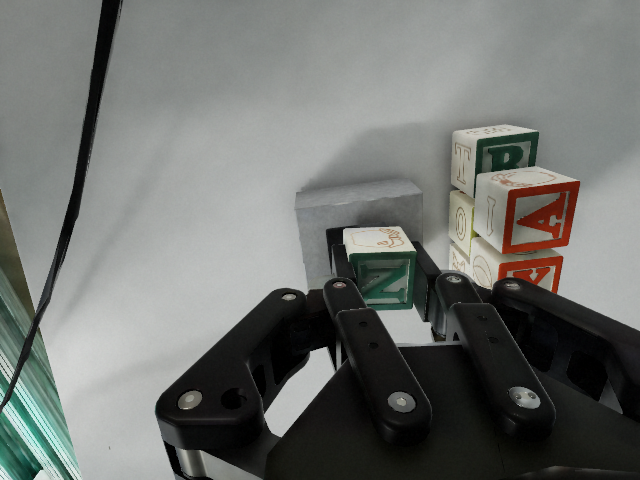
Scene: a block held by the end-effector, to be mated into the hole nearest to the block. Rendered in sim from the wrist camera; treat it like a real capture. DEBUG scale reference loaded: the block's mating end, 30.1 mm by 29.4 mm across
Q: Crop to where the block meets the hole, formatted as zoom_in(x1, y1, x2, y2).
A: zoom_in(290, 190, 430, 330)
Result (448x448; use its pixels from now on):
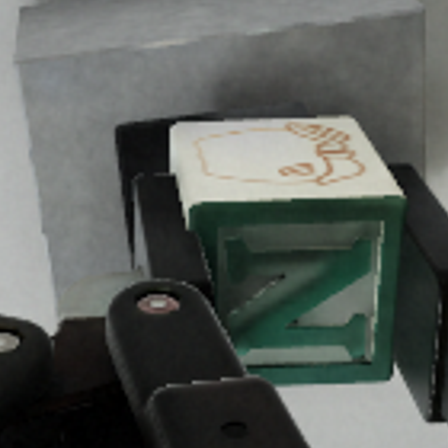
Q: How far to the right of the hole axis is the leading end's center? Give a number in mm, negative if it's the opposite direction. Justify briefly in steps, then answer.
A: Leading end at (260, 202), hole at (217, 200)
Gap along the axis ≈ 5.3 mm
Pushed straight in, it lands at (254, 188)
Its miss has a component of 38.9 px to the right
Scale that way ≈ 6.02 px/mm
Offset = 38.9 / 6.02 = 6.5 mm
Answer: 6.5
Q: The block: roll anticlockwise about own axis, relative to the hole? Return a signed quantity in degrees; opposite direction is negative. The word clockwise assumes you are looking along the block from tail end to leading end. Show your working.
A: Across its leading end, its midline runs from (169, 206) to (350, 199)
Matched to the hole, that would run from (170, 214) to (350, 191)
So it's rolled about 5° clockwise
Answer: -5
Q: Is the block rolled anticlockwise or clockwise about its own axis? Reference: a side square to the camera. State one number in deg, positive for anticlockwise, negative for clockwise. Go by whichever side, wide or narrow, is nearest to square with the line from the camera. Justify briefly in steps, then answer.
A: Across its leading end, its midline runs from (169, 206) to (350, 199)
Square to the camera, that would run from (175, 233) to (346, 171)
So it's rolled about 20° clockwise
Answer: -20
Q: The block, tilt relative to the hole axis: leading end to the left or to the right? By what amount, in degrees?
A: 0°
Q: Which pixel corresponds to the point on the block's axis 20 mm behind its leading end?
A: (282, 262)
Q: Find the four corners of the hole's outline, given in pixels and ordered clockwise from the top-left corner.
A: (112, 124), (306, 99), (316, 272), (135, 294)
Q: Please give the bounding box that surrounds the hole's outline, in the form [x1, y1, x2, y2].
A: [112, 99, 316, 294]
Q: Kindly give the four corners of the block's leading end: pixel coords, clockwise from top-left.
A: (169, 120), (356, 113), (345, 279), (170, 286)
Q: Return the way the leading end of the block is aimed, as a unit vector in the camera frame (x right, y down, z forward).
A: [-0.03, -0.40, 0.92]
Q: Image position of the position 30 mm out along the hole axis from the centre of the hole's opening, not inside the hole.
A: (245, 292)
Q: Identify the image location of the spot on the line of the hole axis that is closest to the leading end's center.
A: (222, 215)
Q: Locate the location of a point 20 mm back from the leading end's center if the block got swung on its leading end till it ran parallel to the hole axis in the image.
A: (282, 262)
